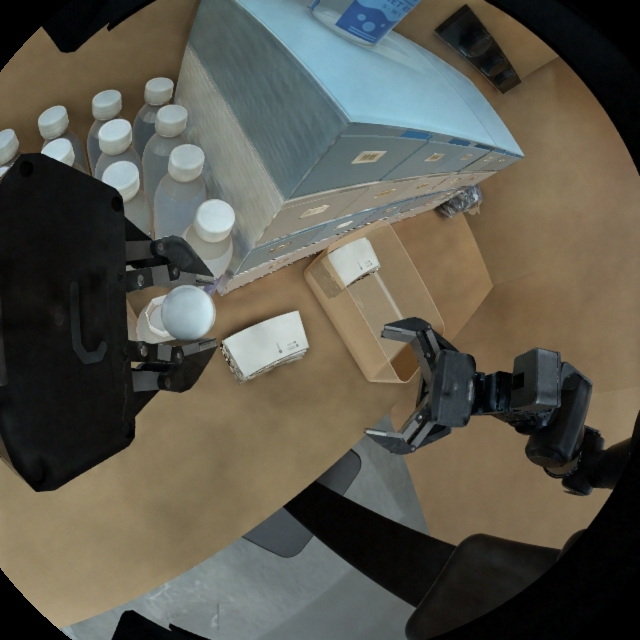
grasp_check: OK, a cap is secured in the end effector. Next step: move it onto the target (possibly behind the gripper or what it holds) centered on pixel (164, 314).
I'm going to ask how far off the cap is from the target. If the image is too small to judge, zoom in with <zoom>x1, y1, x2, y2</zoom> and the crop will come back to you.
<zoom>100, 250, 230, 380</zoom>
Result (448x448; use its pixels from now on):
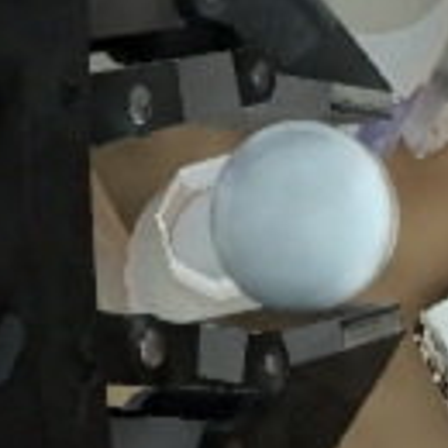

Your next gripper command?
Swing the cap's top 9.3° right and 14.4° up in the image, pivoting on its lower end. Move the cap 17 mm left. Then guide it straight on.
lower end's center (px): [311, 216]
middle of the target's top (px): [221, 221]
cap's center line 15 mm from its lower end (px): [300, 217]
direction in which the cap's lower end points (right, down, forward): [-0.33, -0.03, 0.94]

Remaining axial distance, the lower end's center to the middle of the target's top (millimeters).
Can't tell exactly from nearly end-on: probably 9 to 29 mm. A look from the side would help.
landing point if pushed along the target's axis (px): [306, 237]
